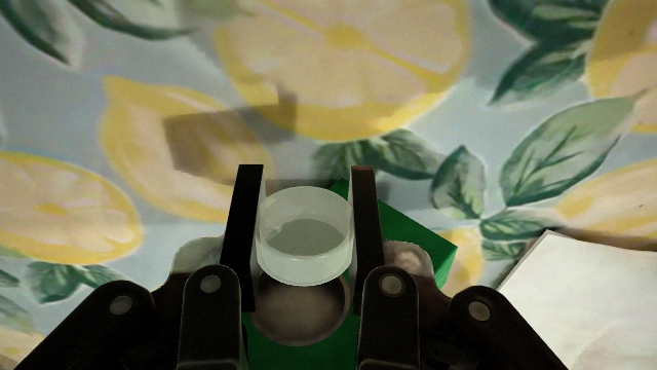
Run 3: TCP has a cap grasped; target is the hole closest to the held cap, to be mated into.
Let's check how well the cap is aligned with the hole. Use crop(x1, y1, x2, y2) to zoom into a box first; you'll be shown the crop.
crop(130, 90, 410, 370)
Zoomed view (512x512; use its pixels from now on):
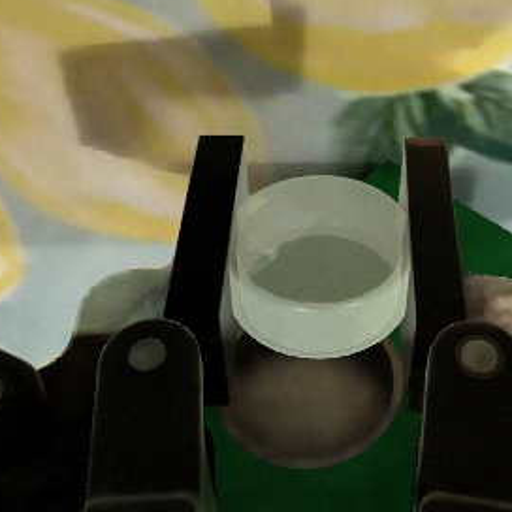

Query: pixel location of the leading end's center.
(320,290)

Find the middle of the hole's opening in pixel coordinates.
(307,378)

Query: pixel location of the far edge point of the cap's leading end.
(317,227)

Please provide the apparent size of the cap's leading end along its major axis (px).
183

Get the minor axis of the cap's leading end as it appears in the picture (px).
134

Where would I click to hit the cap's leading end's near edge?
(323,362)

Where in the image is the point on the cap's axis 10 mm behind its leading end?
(319,242)

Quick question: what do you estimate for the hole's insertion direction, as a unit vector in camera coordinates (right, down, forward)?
[-0.02, 0.69, 0.73]

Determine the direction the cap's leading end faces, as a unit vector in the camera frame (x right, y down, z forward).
[-0.02, 0.77, 0.64]

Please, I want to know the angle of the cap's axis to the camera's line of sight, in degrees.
43

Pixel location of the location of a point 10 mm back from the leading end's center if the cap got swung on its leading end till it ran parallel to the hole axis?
(319,249)

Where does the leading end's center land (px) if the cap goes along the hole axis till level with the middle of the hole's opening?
(322,391)

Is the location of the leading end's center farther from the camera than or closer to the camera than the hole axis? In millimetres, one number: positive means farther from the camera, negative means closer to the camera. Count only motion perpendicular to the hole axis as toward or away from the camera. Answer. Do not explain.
-2.7

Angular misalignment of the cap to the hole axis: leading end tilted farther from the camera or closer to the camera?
Closer

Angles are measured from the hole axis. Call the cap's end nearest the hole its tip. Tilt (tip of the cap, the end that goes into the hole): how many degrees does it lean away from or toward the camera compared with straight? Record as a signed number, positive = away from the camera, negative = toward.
-7°

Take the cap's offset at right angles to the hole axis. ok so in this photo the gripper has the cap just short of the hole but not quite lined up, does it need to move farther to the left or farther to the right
farther to the left

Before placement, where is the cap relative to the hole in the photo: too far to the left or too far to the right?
It's too far to the right.

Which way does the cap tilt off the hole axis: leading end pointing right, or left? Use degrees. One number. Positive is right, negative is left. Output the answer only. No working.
-1

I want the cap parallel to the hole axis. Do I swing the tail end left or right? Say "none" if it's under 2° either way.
none

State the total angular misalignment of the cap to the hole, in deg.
7
